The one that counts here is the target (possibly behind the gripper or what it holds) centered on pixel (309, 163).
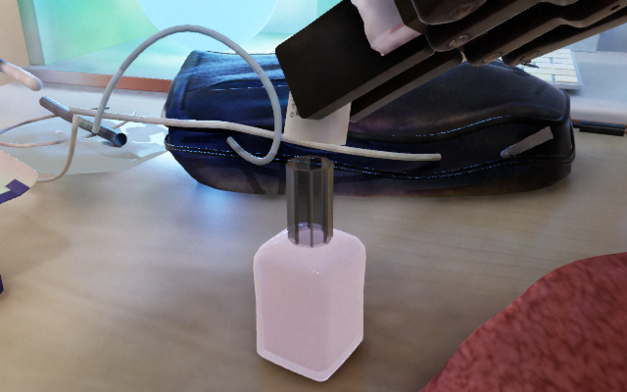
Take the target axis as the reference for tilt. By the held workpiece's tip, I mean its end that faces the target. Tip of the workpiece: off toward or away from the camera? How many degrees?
Toward, 15°
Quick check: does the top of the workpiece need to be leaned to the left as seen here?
Yes.
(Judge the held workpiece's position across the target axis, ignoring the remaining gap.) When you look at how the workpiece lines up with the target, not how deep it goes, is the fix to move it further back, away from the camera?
No
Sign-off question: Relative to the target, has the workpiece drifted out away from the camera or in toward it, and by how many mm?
Out away from the camera, 2.2 mm
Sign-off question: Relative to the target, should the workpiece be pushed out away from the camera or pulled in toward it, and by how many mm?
In toward the camera, 2.2 mm
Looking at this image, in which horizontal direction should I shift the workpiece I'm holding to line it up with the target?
To the left.
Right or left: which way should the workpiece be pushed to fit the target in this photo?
It should be pushed to the left.
